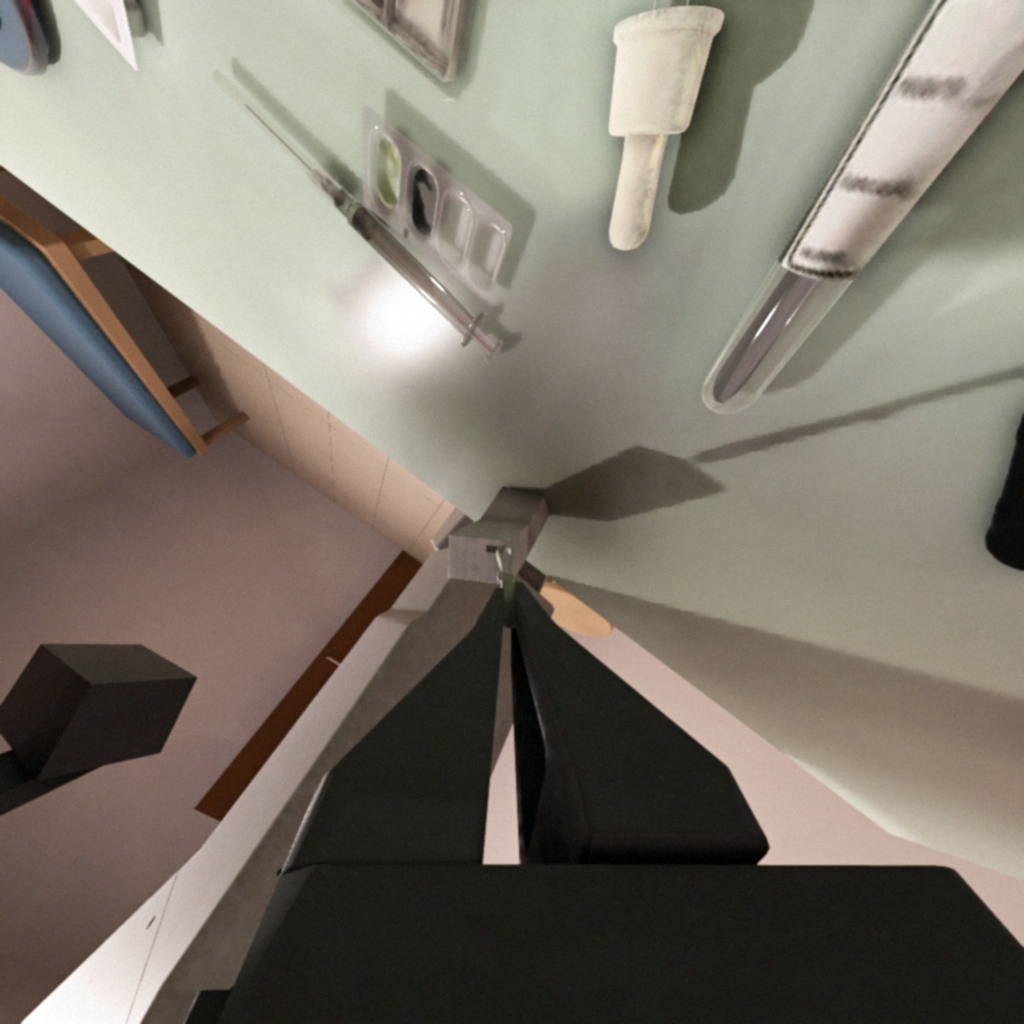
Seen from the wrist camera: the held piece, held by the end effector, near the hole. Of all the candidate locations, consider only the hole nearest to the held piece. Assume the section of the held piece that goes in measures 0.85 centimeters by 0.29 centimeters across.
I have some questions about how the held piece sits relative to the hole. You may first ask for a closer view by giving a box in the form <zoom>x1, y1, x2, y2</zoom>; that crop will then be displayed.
<zoom>440, 500, 540, 600</zoom>
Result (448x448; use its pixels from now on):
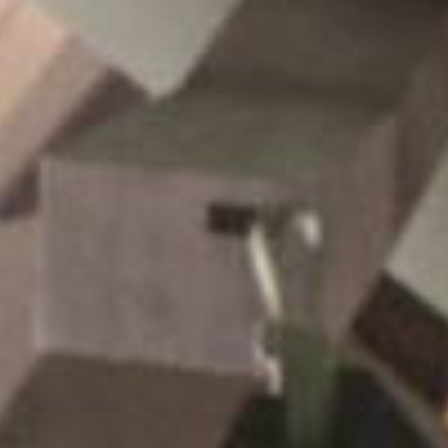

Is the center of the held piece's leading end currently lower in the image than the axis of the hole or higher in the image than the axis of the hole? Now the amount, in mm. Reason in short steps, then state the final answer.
Leading end at [290, 210], hole at [244, 221]
Gap along the axis ≈ 1.9 mm
Pushed straight in, it lands at [293, 206]
Its miss has a component of 17.4 px up in the image
Scale that way ≈ 7.91 px/mm
Offset = 17.4 / 7.91 = 2.2 mm
So: higher, 2.2 mm

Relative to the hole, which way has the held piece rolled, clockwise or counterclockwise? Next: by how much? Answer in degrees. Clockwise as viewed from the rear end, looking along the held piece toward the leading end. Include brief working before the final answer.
Across its leading end, its midline runs from [268, 207] to [311, 213]
Matched to the hole, that would run from [268, 210] to [311, 211]
So it's rolled about 7° clockwise
So: clockwise, 7 degrees

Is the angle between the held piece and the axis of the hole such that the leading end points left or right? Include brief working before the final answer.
Leading end at [290, 210]
50 mm back along its center line: [299, 374]
If it were straight, that would be at [151, 348]
The difference has a component of 142.2 px right
At about 11.08 px/mm, that's 142.2 / 11.08 = 12.8 mm
Its rear end leans asin(12.8 / 50) = 15° that way, so its leading end points left
So: left

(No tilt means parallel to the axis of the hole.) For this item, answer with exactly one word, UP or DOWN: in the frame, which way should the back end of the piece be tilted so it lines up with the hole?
UP
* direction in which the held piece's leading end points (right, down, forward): [-0.04, -0.18, 0.98]
